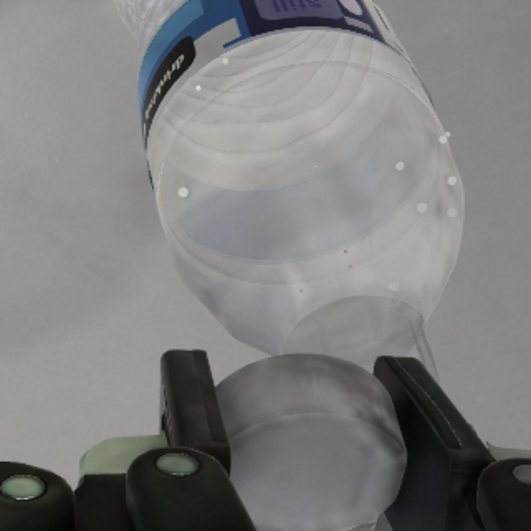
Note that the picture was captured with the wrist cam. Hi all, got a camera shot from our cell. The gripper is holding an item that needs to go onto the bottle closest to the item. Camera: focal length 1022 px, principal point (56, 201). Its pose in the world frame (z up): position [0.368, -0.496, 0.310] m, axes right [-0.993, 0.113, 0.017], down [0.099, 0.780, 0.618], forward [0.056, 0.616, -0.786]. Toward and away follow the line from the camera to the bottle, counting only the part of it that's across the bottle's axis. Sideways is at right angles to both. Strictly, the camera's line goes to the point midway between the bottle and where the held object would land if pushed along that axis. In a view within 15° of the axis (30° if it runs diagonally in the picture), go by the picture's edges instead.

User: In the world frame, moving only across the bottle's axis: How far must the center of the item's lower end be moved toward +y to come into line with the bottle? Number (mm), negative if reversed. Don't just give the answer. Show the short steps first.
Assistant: Move to the right ≈ 12.7 mm, along [-0.97, -0.24, 0.00]
Move further from the camera ≈ 11.9 mm, along [-0.24, 0.97, 0.00]
y: 12.7 × -0.24 + 11.9 × 0.97 = 8.5 mm
Answer: 8.5

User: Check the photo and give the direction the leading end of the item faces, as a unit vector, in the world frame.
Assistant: [-0.06, 0.02, -1.00]

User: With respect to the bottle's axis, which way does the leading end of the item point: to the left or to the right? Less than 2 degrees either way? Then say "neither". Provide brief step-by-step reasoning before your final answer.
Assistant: Leading end at (294, 417)
10 mm back along its center line: (303, 469)
If it were straight, that would be at (307, 470)
The difference has a component of 3.5 px to the left
At about 6.89 px/mm, that's 3.5 / 6.89 = 0.5 mm
Its tail end leans asin(0.5 / 10) = 3° that way, so its leading end points to the right
Answer: Right

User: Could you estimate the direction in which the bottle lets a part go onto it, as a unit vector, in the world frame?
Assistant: [0.00, 0.00, -1.00]

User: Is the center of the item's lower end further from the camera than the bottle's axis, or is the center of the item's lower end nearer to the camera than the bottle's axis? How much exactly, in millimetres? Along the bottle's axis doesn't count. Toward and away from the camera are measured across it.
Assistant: 11.9 mm nearer

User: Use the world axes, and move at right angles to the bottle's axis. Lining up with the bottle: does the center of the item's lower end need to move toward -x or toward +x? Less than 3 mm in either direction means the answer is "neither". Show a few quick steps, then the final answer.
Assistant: Move to the right ≈ 12.7 mm, along [-0.97, -0.24, 0.00]
Move further from the camera ≈ 11.9 mm, along [-0.24, 0.97, 0.00]
x: 12.7 × -0.97 + 11.9 × -0.24 = -15.2 mm
Answer: -x

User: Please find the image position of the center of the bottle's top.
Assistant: (368, 385)

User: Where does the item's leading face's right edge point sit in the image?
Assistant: (391, 397)

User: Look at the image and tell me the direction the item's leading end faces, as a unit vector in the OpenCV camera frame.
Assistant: [0.04, -0.61, 0.79]

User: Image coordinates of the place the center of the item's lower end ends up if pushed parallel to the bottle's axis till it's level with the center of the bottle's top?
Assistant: (279, 358)

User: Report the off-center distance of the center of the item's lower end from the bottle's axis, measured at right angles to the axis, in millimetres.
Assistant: 17.4
